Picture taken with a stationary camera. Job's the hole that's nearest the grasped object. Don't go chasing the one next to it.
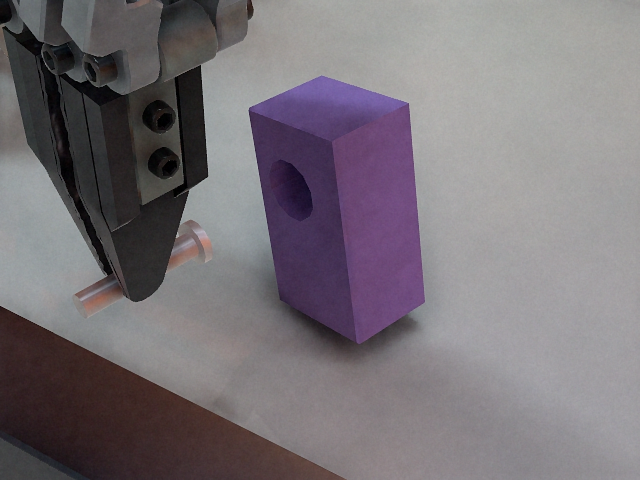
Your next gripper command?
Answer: Swing the grasped object's rear end 2 deg toward the viewer, pivoting on its leading end. Move the grasped object 6.5 mm away from the viewer. Then slide it straight in.

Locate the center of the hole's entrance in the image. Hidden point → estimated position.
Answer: (290, 190)

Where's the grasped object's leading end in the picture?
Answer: (199, 240)

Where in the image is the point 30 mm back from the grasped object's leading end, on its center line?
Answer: (79, 306)

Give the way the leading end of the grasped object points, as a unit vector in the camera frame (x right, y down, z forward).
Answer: [0.75, -0.45, 0.49]

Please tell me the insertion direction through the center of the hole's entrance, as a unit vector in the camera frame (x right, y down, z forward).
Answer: [0.75, -0.41, 0.52]

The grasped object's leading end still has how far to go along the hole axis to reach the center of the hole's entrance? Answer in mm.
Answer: 30.3 mm

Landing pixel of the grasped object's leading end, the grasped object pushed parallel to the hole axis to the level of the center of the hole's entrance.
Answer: (304, 185)
